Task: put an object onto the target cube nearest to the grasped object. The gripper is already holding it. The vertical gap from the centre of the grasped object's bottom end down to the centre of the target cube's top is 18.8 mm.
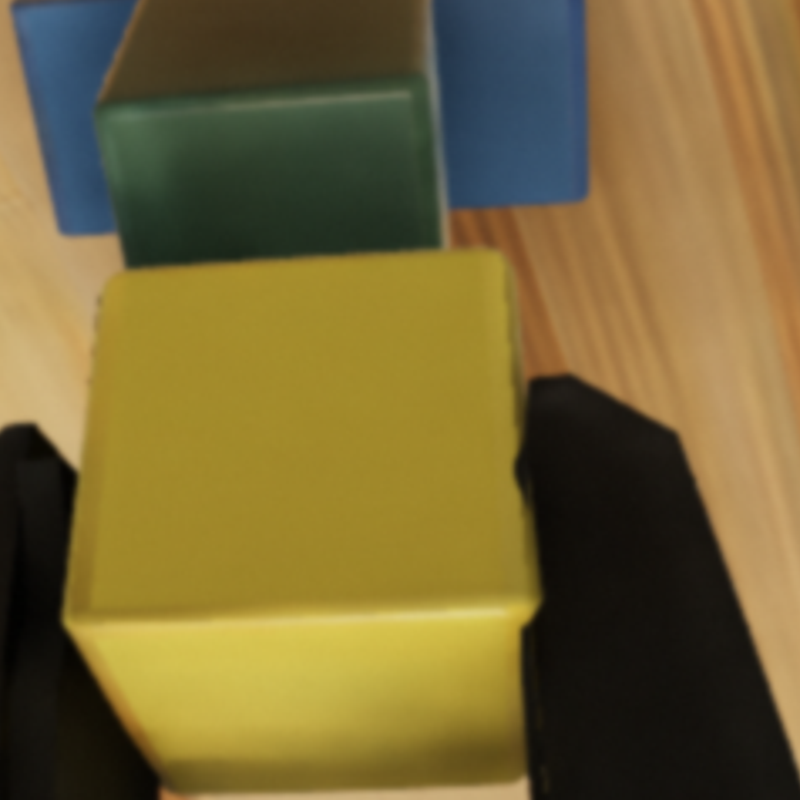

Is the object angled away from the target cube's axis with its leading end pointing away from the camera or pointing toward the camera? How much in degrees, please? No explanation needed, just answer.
Toward, 18°
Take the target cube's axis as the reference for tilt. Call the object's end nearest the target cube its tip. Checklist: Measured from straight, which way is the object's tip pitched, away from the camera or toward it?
The tip is pitched 18° toward the camera.
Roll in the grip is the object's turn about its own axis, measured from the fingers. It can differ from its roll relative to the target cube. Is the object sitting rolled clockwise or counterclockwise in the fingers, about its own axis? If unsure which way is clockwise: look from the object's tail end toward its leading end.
Clockwise
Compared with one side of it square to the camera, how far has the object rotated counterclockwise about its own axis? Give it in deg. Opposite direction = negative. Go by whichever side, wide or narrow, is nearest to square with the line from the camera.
7
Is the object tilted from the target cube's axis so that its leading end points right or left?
Left
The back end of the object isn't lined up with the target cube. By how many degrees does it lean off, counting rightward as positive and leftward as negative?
+4°
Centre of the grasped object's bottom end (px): [324, 376]
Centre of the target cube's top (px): [277, 246]
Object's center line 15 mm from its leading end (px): [323, 542]
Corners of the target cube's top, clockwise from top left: [86, 108], [428, 77], [453, 374], [148, 395]
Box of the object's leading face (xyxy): [96, 237, 515, 487]
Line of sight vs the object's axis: 54°
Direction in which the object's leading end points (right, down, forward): [-0.01, -0.81, 0.59]
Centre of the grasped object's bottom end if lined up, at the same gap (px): [260, 370]
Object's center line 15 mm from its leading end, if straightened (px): [315, 500]
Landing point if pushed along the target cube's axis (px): [334, 252]
